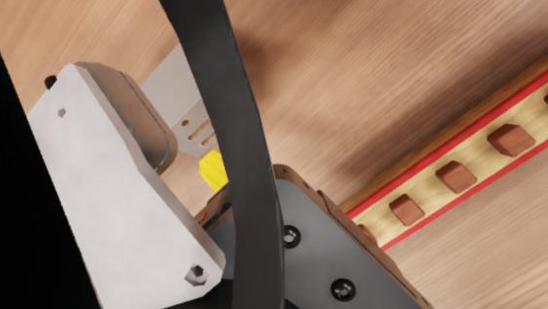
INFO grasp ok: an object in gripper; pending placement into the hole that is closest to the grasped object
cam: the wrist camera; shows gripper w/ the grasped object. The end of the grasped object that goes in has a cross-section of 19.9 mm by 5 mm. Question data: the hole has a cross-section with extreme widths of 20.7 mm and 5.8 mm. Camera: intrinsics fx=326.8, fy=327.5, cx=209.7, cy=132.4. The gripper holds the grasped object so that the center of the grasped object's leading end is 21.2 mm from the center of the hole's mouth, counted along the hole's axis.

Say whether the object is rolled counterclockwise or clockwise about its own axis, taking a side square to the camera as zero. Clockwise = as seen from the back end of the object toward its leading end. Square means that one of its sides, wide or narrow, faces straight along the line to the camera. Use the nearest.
counterclockwise

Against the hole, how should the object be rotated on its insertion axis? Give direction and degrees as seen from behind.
Anticlockwise 9.4°

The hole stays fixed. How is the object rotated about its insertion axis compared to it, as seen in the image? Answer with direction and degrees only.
clockwise 9.4 degrees

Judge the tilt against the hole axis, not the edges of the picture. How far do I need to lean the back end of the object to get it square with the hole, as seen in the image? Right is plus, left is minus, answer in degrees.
-4.7°

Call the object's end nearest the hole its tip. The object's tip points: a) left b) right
a

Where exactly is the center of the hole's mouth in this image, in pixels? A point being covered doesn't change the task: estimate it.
[199, 129]

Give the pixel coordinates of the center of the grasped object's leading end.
[207, 155]

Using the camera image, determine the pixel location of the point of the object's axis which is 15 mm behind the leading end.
[218, 173]

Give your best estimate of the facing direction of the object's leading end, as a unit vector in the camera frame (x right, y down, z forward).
[-0.48, -0.67, 0.57]

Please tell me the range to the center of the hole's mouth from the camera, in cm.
22.2 cm

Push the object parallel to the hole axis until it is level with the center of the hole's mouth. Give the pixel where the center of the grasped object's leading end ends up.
[194, 132]

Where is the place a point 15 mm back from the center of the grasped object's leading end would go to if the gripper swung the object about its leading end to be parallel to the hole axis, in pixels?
[216, 174]

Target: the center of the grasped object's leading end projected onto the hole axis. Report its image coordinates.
[212, 152]

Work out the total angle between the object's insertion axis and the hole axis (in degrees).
4.8°
